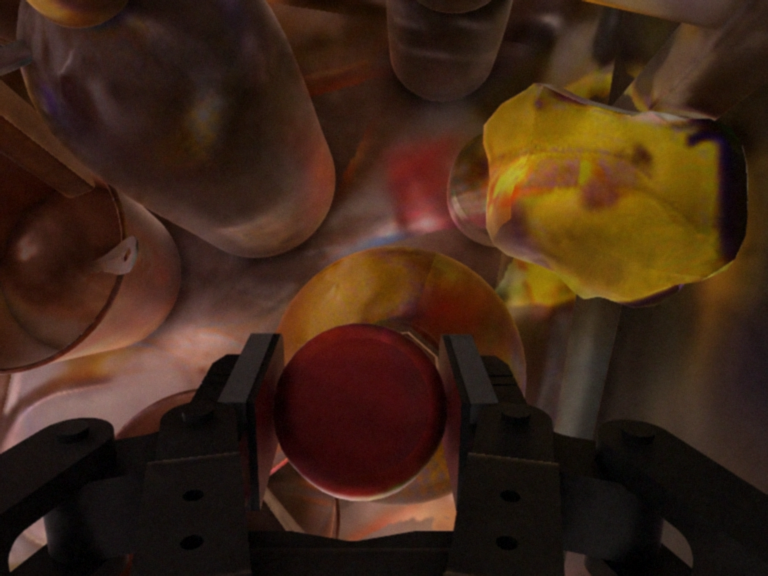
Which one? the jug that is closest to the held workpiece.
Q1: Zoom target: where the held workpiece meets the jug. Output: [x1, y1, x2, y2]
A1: [190, 260, 480, 550]
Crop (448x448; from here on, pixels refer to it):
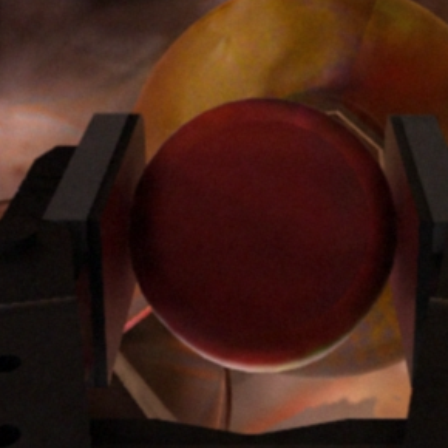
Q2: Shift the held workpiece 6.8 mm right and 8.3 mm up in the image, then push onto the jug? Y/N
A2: No. Swing the held workpiece's tail end 3.5° left and 13.8° down in the image, pivoting on its leading end. Then make that move, and slide it straight on.
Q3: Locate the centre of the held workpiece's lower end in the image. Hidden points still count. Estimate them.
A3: (264, 248)
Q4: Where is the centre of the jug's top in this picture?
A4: (313, 185)
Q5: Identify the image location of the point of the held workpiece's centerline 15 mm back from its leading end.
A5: (264, 231)
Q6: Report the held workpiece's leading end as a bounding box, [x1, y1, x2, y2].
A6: [144, 132, 383, 372]
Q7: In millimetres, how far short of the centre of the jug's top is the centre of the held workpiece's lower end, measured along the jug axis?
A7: Unclear when looking along the axis: about 21 to 41 mm. A side view would help.
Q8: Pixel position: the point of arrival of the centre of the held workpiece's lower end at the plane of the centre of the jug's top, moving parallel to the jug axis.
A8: (273, 233)
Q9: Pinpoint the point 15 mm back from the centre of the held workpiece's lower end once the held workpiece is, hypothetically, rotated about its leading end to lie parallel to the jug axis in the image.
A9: (257, 258)
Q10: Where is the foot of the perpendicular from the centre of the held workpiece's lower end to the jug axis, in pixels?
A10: (310, 192)
